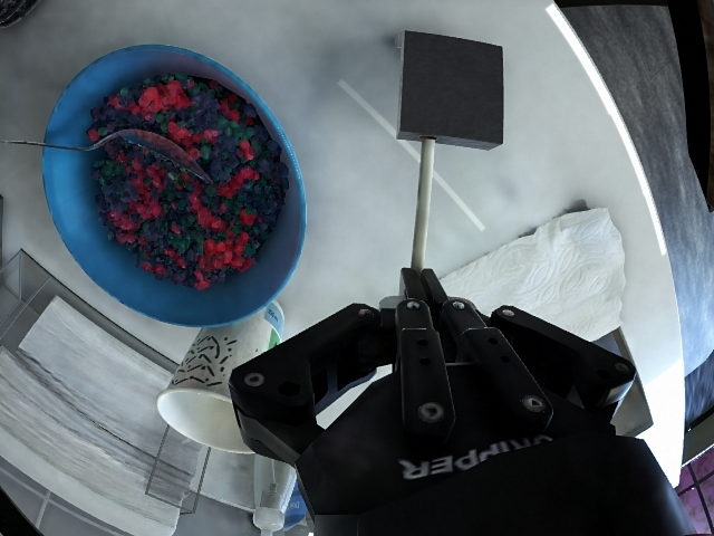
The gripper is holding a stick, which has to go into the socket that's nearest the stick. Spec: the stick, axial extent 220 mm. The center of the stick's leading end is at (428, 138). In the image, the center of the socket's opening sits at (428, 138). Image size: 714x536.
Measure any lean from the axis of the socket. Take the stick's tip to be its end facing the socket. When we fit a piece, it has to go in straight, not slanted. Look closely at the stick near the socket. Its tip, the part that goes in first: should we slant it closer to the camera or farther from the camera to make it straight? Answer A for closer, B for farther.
B
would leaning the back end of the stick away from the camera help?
no
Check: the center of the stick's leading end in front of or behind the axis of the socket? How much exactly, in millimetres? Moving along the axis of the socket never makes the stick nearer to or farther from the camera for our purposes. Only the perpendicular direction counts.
Hard to tell from this view: probably between 5.0 mm in front and 5.0 mm behind. I'd look again from closer, or from another side.
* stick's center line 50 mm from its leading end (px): (419, 246)
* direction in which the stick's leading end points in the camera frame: [0.03, -0.92, -0.40]
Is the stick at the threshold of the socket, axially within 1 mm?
yes
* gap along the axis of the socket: 0.6 mm
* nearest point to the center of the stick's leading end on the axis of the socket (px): (427, 139)
